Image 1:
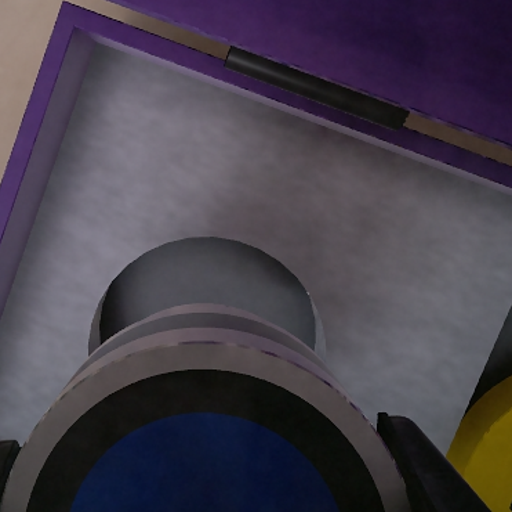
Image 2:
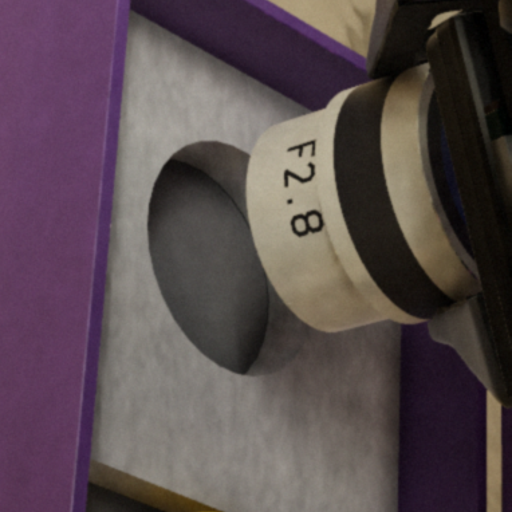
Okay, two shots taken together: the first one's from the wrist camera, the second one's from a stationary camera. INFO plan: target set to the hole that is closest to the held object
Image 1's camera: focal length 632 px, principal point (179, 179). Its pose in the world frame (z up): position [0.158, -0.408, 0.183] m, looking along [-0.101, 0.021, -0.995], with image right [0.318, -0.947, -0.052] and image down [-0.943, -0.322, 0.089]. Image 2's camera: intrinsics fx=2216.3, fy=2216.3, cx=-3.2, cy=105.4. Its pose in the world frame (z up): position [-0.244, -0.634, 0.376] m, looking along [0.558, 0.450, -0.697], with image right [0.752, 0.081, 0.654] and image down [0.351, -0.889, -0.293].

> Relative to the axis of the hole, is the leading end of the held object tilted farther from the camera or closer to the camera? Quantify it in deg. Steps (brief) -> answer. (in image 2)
If it were straight, the held object would be seen about 52° from end-on
It's seen about 59° from end-on
Its tail end leans 59 - 52 = 7° farther from the camera, so its leading end points closer to the camera
So: closer, 7°
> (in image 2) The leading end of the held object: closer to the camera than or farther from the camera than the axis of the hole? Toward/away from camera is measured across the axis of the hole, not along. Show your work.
Image 2: leading end at (308, 227), hole at (234, 256)
Image 1: leading end at (204, 426), hole at (205, 354)
Let g be the gap along the axis, d the offset away from image 2's camera, and s the offset downward in image 2
s ≈ -1.0 mm
In image 2 it looks 18.2 mm out along the axis: 0.77 g + 0.64 d = 18.2
In image 1 it looks 13.8 mm out along the axis: 0.35 g - 0.91 d - 0.22 s = 13.8
Solving: g = 27.3 mm, d = -4.4 mm
So: closer
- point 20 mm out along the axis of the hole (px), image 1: (205, 389)
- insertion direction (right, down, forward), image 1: [0.05, -0.09, 0.99]
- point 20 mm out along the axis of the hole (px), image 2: (297, 235)
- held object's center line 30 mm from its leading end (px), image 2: (421, 194)
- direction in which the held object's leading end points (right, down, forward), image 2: [-0.74, 0.27, 0.61]
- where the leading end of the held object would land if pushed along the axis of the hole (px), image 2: (221, 256)
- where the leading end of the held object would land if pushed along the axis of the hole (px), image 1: (205, 372)
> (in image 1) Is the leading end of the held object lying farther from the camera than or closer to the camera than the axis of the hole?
farther
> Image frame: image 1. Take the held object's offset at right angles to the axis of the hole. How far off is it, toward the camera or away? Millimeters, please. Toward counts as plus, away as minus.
-4.5 mm
